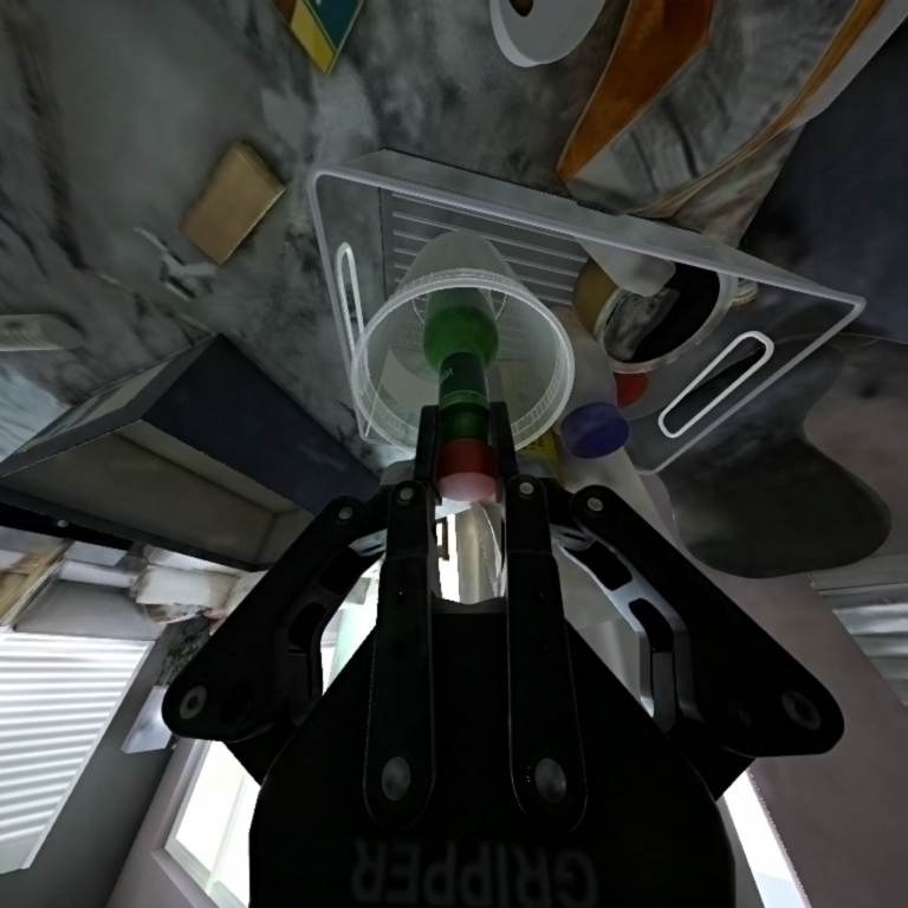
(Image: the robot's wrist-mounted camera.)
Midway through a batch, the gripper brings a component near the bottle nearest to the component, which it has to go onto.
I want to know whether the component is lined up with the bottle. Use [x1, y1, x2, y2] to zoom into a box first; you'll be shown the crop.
[410, 380, 530, 500]
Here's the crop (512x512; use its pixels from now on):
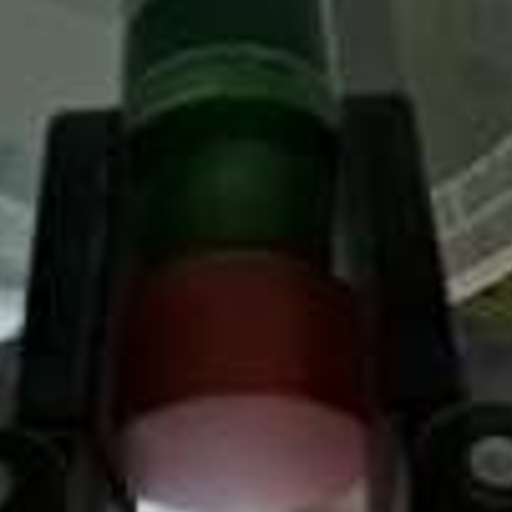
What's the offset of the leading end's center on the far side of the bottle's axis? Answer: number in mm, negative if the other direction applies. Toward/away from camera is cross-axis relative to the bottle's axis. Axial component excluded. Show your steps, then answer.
Leading end at (238, 327), bottle at (236, 308)
Gap along the axis ≈ 5.4 mm
Pushed straight on, it lands at (236, 283)
Its miss has a component of 24.5 px closer to the camera
Scale that way ≈ 6.46 px/mm
Offset = 24.5 / 6.46 = 3.8 mm
Answer: -3.8
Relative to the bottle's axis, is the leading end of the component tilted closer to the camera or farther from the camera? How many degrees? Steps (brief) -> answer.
Leading end at (238, 327)
10 mm back along its center line: (241, 418)
If it were straight, that would be at (241, 416)
The difference has a component of 2.1 px farther from the camera
At about 6.22 px/mm, that's 2.1 / 6.22 = 0.3 mm
Its rear end leans asin(0.3 / 10) = 2° that way, so its leading end points closer to the camera
Answer: closer, 2°
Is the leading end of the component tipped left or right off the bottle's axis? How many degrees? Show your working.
Leading end at (238, 327)
10 mm back along its center line: (241, 418)
If it were straight, that would be at (241, 416)
The difference has a component of 0.1 px left
At about 11.37 px/mm, that's 0.1 / 11.37 = 0.0 mm
Its rear end leans asin(0.0 / 10) = 0° that way
Answer: 0°
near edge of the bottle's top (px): (233, 238)
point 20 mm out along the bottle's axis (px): (242, 483)
